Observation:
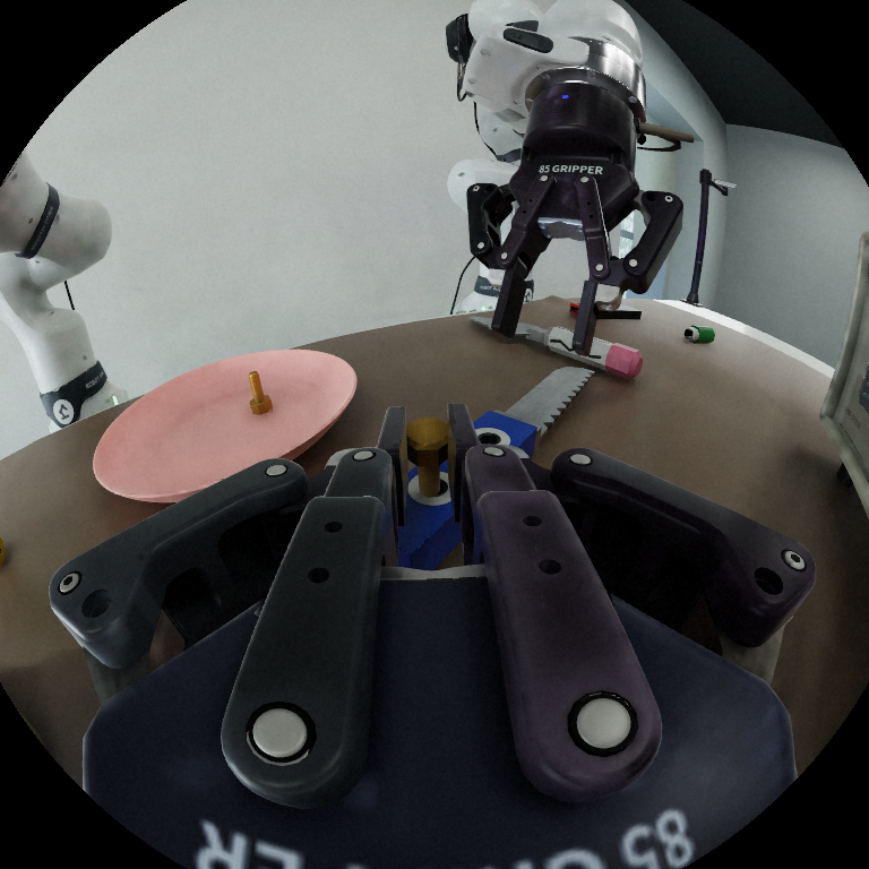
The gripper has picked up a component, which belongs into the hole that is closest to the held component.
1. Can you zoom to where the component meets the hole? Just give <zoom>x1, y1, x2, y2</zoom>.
<zoom>390, 410, 520, 540</zoom>
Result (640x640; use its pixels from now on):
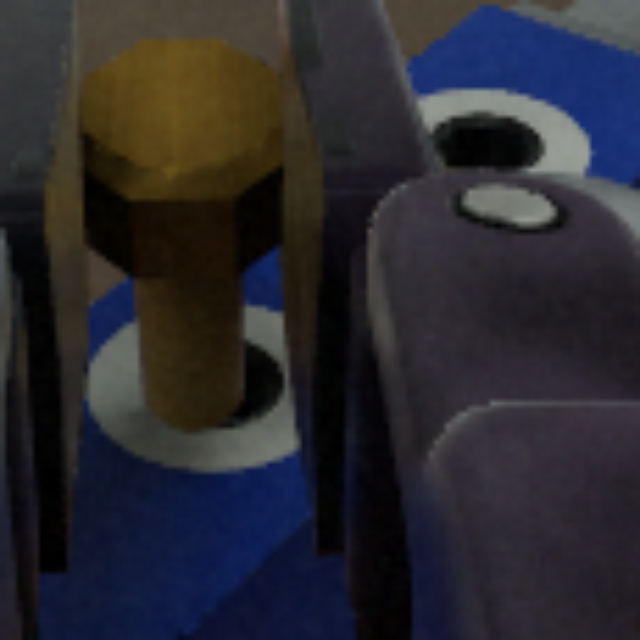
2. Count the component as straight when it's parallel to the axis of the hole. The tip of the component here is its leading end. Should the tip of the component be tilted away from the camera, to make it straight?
No
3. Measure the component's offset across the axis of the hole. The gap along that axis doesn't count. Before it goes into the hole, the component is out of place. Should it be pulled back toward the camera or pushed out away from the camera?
Pushed out
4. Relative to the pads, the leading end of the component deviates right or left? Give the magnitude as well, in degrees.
1° right
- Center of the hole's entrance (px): (213, 381)
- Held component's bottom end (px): (193, 404)
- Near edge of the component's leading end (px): (194, 441)
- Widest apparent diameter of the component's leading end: 96 px
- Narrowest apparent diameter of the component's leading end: 72 px
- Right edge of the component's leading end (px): (241, 402)
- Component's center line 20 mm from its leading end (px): (185, 219)
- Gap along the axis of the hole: 2.6 mm
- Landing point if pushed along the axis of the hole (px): (194, 427)
